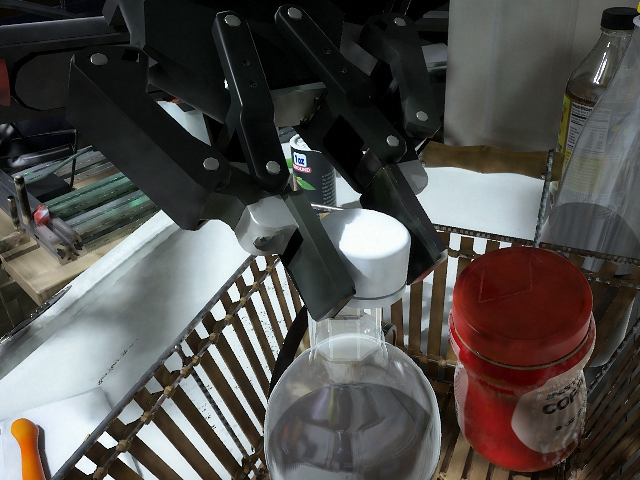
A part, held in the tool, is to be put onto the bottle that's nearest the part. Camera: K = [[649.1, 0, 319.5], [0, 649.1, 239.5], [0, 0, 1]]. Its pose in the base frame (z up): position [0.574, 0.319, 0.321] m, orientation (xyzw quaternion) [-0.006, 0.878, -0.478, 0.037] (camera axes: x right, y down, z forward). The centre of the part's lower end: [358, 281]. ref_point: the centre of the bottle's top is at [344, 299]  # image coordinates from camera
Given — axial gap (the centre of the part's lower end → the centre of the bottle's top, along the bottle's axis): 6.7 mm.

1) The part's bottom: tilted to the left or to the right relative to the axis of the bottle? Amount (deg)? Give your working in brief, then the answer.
Bottom at [358, 281]
20 mm back along its center line: [364, 230]
If it were straight, that would be at [356, 230]
The difference has a component of 8.0 px to the right
At about 3.13 px/mm, that's 8.0 / 3.13 = 2.6 mm
Its upper end leans asin(2.6 / 20) = 7° that way, so its bottom points to the left
Final answer: left, 7°

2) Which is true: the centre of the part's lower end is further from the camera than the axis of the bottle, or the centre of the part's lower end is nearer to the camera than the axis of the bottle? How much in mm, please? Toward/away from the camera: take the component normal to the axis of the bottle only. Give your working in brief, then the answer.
Bottom at [358, 281], bottle at [344, 299]
Gap along the axis ≈ 6.7 mm
Pushed straight on, it lands at [359, 297]
Its miss has a component of 1.5 px further from the camera
Scale that way ≈ 1.81 px/mm
Offset = 1.5 / 1.81 = 0.8 mm
Final answer: further, 0.8 mm

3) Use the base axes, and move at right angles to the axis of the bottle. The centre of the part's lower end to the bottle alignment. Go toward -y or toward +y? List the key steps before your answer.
Move to the right ≈ -4.9 mm, along [-1.00, -0.03, 0.00]
Move further from the camera ≈ -0.8 mm, along [0.03, -1.00, 0.00]
y: -4.9 × -0.03 + -0.8 × -1.0 = 0.9 mm
Final answer: +y

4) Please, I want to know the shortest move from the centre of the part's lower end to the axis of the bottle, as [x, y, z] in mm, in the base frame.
[4.9, 1.0, 0.0]

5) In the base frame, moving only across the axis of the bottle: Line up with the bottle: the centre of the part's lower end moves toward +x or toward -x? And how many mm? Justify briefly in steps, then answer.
Move to the right ≈ -4.9 mm, along [-1.00, -0.03, 0.00]
Move further from the camera ≈ -0.8 mm, along [0.03, -1.00, 0.00]
x: -4.9 × -1.0 + -0.8 × 0.03 = 4.9 mm
Final answer: +x, 4.9 mm

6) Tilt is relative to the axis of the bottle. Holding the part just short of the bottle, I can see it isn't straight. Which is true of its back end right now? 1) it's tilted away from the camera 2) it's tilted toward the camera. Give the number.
1

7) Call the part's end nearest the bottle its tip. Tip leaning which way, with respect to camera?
Toward the camera.

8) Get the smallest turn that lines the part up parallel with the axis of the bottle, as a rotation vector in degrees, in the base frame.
[-2, 7, 0]

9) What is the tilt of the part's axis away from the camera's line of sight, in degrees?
56°

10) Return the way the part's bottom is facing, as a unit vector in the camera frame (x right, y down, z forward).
[-0.07, 0.85, 0.52]
